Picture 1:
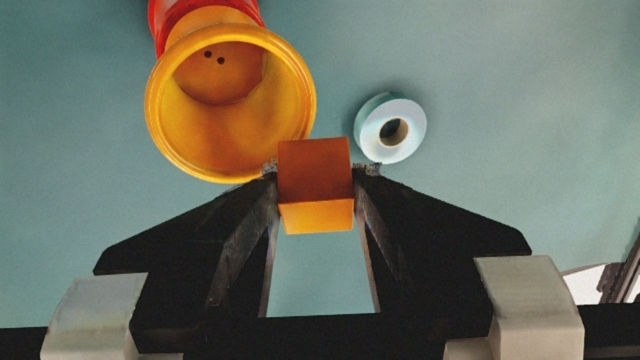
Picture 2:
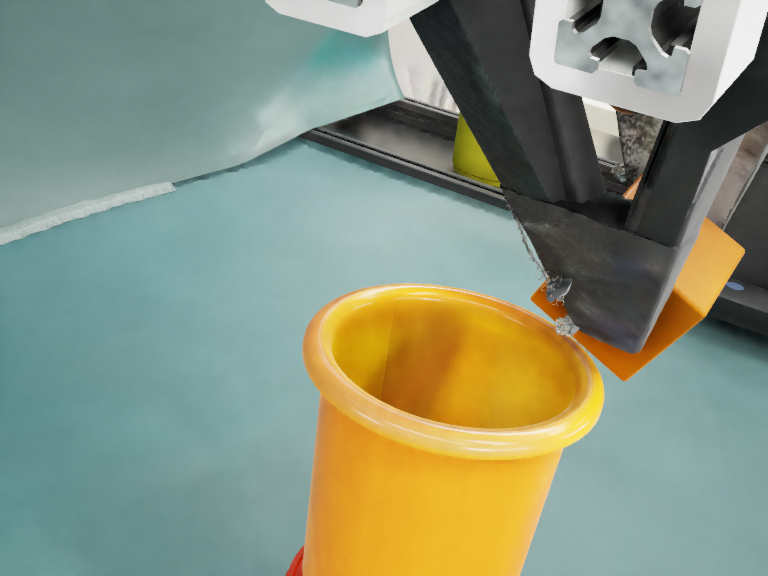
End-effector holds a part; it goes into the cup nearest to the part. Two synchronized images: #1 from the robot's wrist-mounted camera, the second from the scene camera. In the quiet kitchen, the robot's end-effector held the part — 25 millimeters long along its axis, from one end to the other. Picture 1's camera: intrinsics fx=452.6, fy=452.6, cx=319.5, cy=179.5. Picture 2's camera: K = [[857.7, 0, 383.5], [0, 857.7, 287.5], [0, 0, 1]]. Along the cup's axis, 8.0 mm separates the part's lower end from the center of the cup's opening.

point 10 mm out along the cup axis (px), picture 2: x=464, y=304
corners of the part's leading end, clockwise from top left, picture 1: x=276, y=140, x=347, y=135, x=347, y=172, x=284, y=176
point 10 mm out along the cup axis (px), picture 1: x=239, y=125
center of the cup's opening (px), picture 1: x=235, y=112

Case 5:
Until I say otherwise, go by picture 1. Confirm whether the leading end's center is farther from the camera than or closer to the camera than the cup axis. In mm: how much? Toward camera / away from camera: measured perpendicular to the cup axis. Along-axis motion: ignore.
24.8 mm farther

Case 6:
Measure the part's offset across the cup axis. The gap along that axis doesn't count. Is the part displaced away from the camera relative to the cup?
Yes

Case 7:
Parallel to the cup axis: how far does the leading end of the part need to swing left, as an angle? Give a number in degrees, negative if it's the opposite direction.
19

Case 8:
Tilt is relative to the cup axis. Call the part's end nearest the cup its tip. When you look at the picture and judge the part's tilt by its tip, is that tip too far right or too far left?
The tip is too far right.

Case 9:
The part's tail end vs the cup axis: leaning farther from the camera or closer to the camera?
farther
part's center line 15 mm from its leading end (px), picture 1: x=316, y=193
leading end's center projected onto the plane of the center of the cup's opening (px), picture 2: x=590, y=342
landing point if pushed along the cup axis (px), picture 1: x=308, y=147
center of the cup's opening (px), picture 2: x=454, y=348
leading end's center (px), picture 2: x=600, y=309
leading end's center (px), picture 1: x=314, y=157

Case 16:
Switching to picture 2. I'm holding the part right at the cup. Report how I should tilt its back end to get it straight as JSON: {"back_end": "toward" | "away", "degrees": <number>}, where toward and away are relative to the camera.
{"back_end": "away", "degrees": 22}

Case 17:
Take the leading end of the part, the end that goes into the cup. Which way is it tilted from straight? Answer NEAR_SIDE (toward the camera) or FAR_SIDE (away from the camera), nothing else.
FAR_SIDE

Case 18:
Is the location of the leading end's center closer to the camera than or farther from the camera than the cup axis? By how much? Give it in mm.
17.6 mm farther
